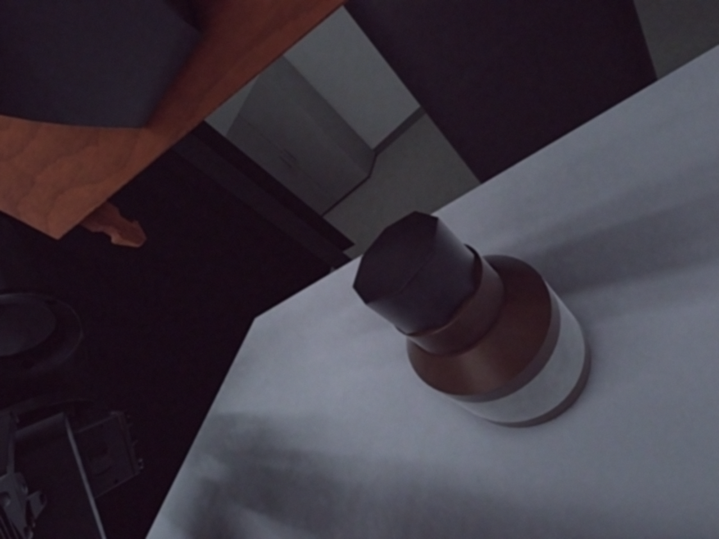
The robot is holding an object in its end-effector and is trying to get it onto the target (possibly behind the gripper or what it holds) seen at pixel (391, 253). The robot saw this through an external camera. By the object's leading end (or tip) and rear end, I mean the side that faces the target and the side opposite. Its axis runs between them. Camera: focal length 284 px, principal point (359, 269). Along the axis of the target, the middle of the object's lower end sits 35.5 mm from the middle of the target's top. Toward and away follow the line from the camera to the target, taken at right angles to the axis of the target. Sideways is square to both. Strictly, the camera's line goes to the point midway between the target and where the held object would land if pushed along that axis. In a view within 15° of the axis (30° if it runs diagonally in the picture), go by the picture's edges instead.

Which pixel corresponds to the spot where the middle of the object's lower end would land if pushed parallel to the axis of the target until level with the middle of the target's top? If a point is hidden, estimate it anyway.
(395, 258)
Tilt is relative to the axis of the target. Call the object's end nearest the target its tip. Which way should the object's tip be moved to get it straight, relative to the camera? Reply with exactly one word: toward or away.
toward
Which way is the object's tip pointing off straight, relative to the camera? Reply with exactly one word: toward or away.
away
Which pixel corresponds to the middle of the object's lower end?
(288, 165)
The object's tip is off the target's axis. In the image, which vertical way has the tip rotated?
Down
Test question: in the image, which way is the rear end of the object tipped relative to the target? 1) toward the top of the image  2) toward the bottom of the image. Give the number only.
1
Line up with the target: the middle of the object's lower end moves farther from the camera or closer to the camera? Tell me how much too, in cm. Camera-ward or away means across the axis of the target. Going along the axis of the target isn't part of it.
Farther, 0.36 cm
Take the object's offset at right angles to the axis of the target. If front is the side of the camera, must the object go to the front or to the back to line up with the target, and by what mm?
To the back, 3.6 mm.
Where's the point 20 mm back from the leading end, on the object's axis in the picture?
(209, 73)
